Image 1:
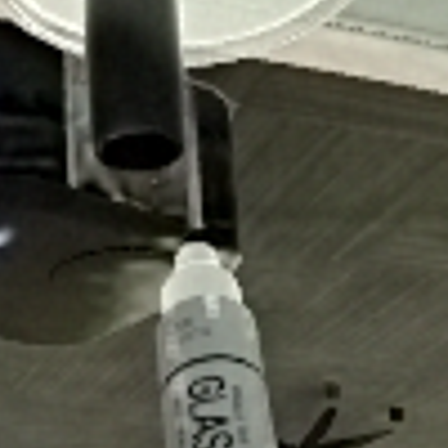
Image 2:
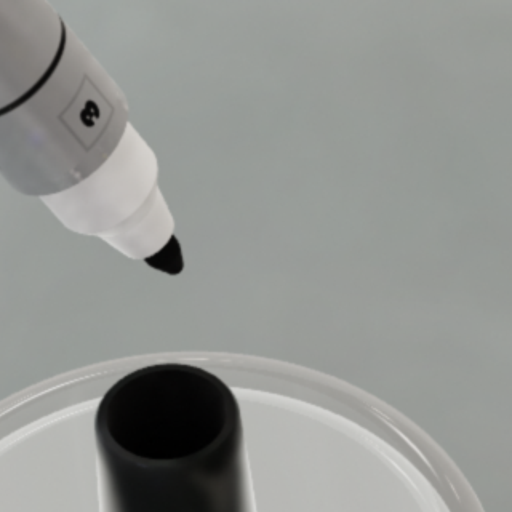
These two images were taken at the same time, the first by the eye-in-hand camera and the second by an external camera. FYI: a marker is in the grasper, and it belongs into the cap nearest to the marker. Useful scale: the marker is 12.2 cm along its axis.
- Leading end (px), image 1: [192, 232]
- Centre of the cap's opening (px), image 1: [139, 151]
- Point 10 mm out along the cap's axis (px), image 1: [142, 204]
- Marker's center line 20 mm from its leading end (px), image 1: [203, 313]
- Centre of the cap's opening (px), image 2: [166, 414]
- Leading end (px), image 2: [178, 270]
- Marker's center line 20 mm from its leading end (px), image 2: [84, 160]
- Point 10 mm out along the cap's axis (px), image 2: [159, 352]
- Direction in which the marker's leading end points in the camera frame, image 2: [0.47, 0.57, 0.67]
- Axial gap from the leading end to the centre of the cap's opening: 13.9 mm
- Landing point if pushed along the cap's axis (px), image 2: [187, 356]
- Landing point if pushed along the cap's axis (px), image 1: [187, 159]

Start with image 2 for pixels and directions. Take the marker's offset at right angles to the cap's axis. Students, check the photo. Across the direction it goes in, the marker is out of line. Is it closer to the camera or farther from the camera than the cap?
Farther

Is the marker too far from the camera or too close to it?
Too far from the camera, by 8.4 mm.

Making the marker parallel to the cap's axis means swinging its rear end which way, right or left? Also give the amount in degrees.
26° right

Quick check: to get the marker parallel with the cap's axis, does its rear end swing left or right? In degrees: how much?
26° right

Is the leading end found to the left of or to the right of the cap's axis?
Right

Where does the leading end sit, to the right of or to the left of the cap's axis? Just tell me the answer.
Right
